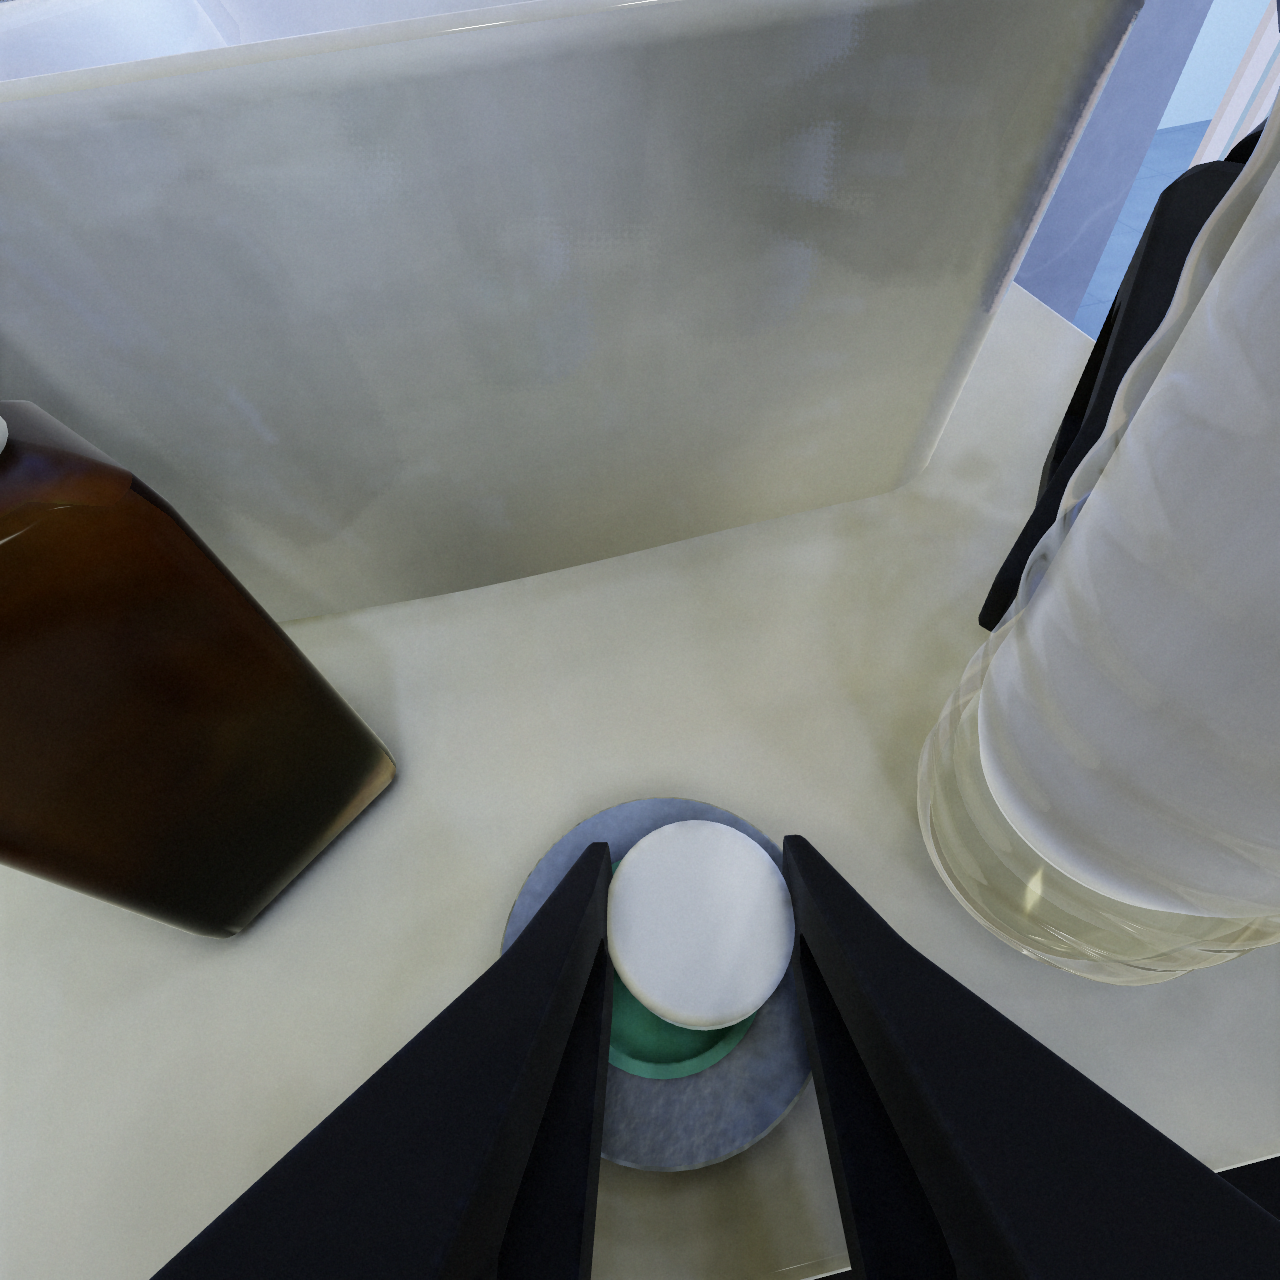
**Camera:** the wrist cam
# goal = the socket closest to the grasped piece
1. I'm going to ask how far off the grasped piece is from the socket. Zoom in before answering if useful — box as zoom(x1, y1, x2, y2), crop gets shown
zoom(520, 700, 940, 1120)
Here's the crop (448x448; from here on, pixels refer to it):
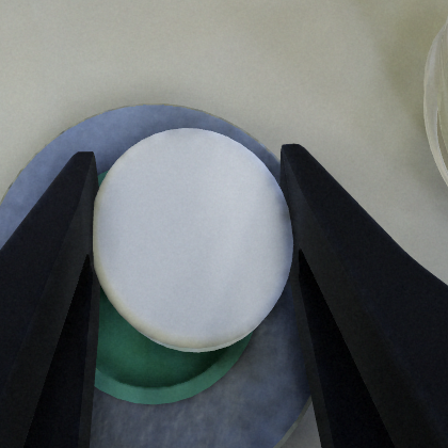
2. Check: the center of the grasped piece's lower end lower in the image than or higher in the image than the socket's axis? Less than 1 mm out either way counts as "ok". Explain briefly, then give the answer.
Lower end at (191, 243), socket at (150, 270)
Gap along the axis ≈ 3.4 mm
Pushed straight in, it lands at (191, 248)
Its miss has a component of 20.6 px toward the top of the picture
Scale that way ≈ 6.47 px/mm
Offset = 20.6 / 6.47 = 3.2 mm
=> higher
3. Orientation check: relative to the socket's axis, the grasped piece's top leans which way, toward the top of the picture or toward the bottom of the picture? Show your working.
Lower end at (191, 243)
10 mm back along its center line: (190, 233)
If it were straight, that would be at (189, 227)
The difference has a component of 6.1 px toward the bottom of the picture
At about 6.94 px/mm, that's 6.1 / 6.94 = 0.9 mm
Its top leans asin(0.9 / 10) = 5° that way, so its lower end points toward the top of the picture
=> down
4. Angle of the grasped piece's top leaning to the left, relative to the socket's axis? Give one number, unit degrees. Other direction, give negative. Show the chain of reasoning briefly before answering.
Lower end at (191, 243)
10 mm back along its center line: (190, 233)
If it were straight, that would be at (189, 227)
The difference has a component of 0.4 px to the right
At about 6.55 px/mm, that's 0.4 / 6.55 = 0.1 mm
Its top leans asin(0.1 / 10) = 1° that way, so its lower end points to the left
=> -1
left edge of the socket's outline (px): (53, 272)
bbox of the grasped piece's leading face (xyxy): [99, 150, 285, 351]
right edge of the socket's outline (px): (249, 267)
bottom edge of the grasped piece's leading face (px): (197, 352)
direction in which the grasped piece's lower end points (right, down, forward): [0.09, 0.54, 0.84]
